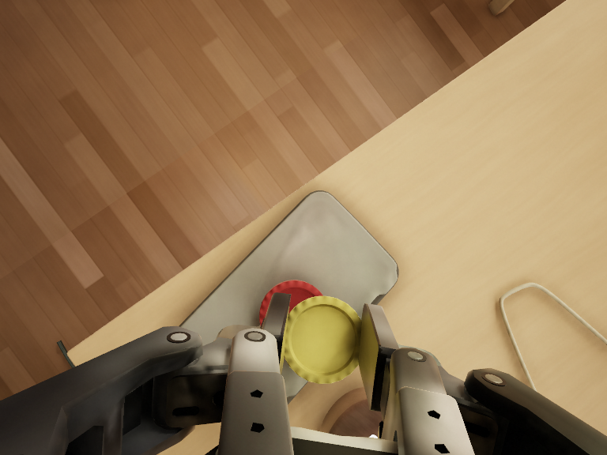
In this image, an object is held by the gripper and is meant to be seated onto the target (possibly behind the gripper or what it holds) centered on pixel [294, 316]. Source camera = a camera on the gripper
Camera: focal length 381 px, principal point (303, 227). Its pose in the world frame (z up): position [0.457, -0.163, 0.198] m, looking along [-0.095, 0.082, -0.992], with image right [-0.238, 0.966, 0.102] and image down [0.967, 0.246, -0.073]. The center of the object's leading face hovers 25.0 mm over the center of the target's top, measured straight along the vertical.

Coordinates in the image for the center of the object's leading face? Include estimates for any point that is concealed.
(322, 337)

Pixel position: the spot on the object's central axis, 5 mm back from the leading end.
(323, 339)

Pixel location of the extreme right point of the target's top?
(329, 315)

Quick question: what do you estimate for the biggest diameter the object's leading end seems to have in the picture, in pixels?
85 px

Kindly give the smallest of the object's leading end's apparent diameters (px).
81 px

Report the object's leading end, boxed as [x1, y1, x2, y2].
[281, 295, 363, 380]

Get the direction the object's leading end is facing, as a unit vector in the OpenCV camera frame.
[-0.01, 0.17, 0.99]

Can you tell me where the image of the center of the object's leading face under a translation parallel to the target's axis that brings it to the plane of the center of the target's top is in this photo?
(314, 325)

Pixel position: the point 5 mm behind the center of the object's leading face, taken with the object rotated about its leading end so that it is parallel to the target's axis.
(324, 340)

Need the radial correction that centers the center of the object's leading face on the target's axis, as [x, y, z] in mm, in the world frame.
[-2.2, -9.7, 0.0]

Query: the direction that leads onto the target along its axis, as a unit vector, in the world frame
[0.00, 0.00, -1.00]

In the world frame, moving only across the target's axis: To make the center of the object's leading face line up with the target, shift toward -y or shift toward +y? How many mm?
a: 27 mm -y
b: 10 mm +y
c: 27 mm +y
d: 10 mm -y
d

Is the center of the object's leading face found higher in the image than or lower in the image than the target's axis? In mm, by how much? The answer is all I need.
lower, 4 mm

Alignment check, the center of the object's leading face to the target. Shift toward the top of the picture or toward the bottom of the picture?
up

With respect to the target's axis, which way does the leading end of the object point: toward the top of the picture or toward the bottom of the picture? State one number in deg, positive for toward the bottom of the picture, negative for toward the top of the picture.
5.6

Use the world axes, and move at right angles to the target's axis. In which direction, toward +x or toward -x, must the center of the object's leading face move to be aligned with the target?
-x

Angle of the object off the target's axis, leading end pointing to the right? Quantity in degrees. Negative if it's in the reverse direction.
5.1

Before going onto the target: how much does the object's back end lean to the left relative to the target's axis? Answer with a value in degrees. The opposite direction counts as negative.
5.1

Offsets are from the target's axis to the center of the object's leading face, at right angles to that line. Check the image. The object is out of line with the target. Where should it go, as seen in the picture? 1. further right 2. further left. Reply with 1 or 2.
2
